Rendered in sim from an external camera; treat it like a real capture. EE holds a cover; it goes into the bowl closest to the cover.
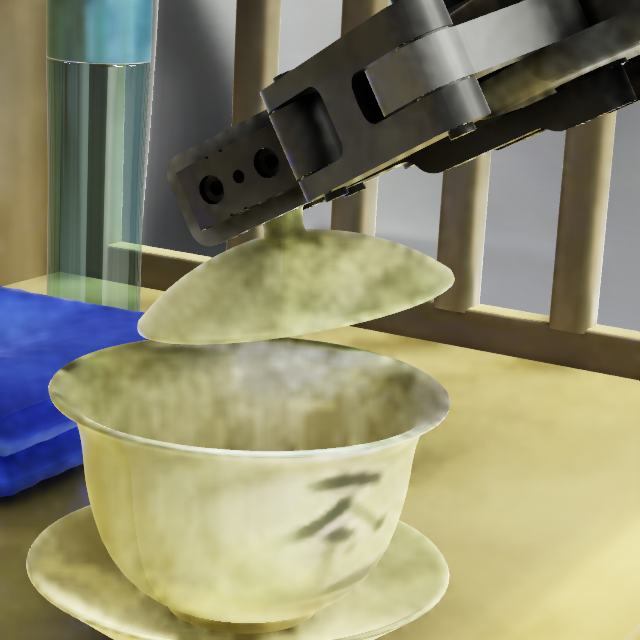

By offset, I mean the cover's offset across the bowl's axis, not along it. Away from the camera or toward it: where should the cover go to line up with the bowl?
Toward it
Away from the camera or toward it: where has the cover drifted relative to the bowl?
Away from it
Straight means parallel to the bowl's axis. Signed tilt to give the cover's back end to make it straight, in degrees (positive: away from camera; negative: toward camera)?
-2°
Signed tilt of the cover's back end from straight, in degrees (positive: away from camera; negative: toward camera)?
+2°
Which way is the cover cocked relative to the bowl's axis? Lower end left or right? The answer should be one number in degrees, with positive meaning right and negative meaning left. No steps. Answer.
12
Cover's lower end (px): x=296, y=302
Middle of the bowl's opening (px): x=249, y=389
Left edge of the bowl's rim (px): x=61, y=381
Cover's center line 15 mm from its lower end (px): x=285, y=240
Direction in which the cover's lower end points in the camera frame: [0.16, 0.97, 0.20]
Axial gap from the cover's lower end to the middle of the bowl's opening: 16 mm
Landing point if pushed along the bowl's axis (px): x=292, y=368
